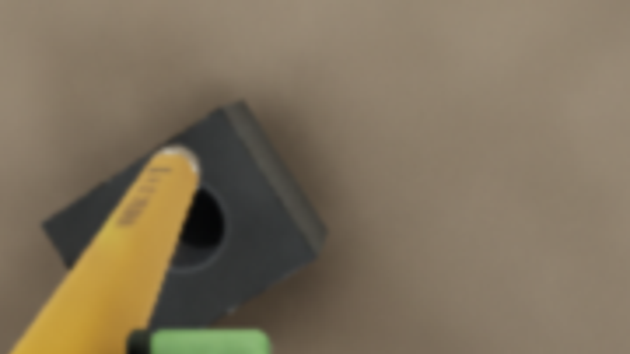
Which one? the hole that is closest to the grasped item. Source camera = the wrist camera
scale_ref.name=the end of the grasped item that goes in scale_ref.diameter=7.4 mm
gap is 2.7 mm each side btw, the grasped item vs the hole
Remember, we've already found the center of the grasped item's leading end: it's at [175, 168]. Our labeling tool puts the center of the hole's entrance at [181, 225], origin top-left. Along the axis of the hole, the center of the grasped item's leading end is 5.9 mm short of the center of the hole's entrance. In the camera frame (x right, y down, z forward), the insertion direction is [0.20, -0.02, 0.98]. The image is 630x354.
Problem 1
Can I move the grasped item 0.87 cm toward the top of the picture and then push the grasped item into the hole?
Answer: Not yet. That move goes the wrong way. Tilt the grasped item's back end 5° to the left, pivoting on its leading end. Move the grasped item 0.87 cm toward the bottom of the picture. Then guide it straight in.

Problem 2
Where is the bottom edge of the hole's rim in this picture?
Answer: [181, 268]

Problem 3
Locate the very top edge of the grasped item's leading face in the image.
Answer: [175, 145]

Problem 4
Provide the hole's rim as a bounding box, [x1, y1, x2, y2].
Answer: [138, 181, 225, 268]

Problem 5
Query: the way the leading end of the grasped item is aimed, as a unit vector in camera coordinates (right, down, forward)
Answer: [0.11, -0.03, 0.99]

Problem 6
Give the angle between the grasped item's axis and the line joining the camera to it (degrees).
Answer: 6°

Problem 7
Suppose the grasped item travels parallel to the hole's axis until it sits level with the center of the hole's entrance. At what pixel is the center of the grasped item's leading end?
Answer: [181, 166]

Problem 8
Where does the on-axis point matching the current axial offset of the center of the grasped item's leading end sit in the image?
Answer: [176, 229]
